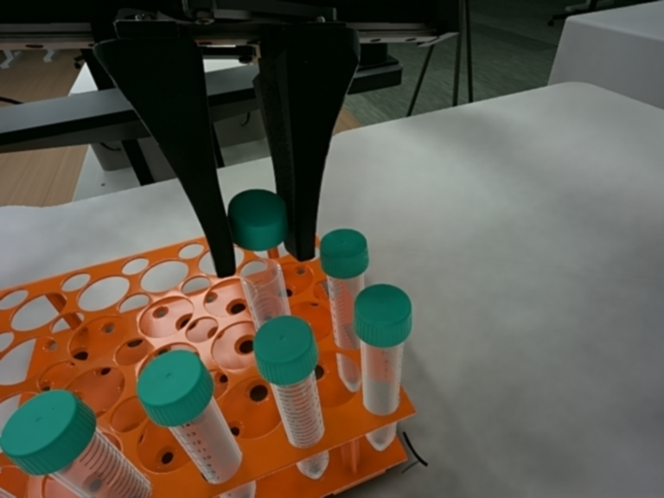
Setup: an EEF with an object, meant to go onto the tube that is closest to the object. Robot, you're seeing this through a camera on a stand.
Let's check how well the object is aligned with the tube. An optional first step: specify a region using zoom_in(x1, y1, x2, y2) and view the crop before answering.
zoom_in(190, 160, 330, 300)
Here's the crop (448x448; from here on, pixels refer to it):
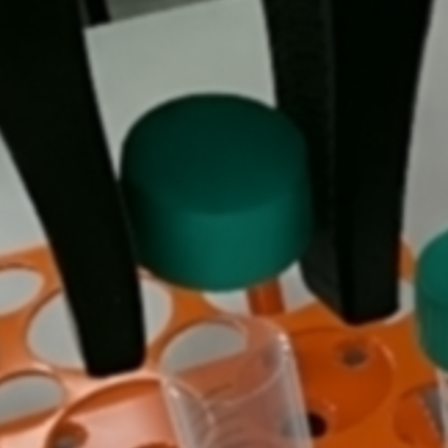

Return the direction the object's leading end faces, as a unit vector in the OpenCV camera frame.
[-0.12, 0.66, 0.74]

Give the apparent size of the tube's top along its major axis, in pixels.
135 px

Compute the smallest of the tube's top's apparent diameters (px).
89 px

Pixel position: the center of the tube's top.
(225, 358)

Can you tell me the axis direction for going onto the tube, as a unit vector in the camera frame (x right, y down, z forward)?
[0.07, 0.76, 0.65]

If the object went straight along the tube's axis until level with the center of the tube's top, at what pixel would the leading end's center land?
(247, 352)

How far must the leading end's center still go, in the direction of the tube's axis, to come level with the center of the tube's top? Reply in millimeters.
20.2 mm

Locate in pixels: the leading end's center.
(216, 223)

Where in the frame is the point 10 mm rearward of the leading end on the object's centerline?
(215, 158)

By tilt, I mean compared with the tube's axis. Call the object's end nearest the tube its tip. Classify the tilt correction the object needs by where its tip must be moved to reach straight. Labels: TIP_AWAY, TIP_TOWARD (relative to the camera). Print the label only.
TIP_TOWARD

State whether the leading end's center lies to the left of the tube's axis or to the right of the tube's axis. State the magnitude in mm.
right, 2.9 mm

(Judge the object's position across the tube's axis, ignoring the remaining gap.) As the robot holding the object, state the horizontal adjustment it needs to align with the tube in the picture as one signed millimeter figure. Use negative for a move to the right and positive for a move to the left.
+2.9 mm

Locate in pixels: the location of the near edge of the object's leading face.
(232, 293)

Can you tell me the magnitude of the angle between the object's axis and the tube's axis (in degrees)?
13°
